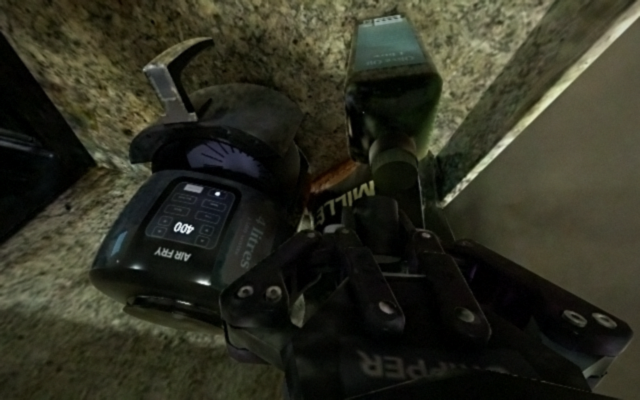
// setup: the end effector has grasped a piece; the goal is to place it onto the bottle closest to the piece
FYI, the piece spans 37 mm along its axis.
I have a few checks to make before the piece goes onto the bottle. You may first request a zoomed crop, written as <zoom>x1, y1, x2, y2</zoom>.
<zoom>300, 130, 480, 310</zoom>
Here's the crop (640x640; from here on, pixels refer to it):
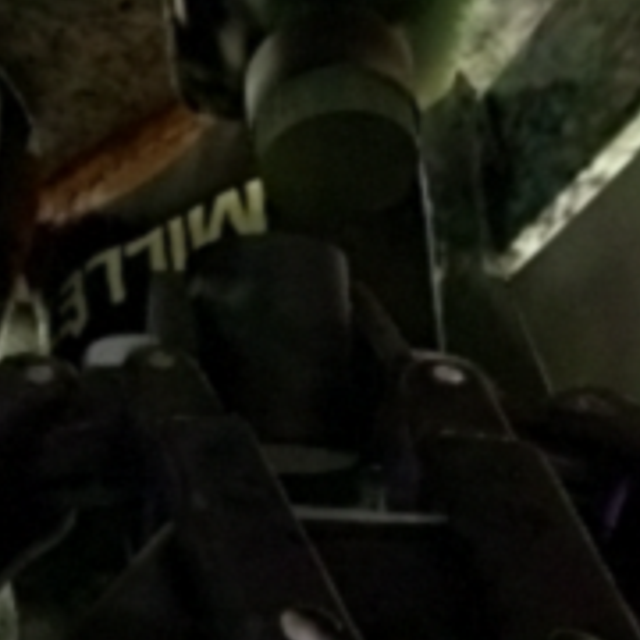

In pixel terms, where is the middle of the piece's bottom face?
[262, 265]

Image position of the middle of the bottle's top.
[337, 170]

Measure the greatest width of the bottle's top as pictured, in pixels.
161 px

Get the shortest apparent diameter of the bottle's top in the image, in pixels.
111 px

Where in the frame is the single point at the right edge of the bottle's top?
[420, 163]

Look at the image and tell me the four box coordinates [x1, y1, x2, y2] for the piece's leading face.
[183, 232, 345, 293]

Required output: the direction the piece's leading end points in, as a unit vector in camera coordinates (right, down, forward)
[0.06, -0.91, 0.40]

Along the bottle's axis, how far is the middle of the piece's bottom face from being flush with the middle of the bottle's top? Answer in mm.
5.5 mm

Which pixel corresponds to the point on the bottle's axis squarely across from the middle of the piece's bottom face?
[340, 192]

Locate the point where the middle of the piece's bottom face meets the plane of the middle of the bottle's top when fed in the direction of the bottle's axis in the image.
[262, 244]

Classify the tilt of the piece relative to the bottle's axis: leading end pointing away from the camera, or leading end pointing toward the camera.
Toward

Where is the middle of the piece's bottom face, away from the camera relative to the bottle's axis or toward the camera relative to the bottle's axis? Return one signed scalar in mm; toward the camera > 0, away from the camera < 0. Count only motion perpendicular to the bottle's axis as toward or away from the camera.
-18.5

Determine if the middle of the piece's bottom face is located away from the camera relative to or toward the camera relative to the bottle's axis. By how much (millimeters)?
Away, 18.5 mm

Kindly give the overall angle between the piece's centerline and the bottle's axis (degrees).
18°
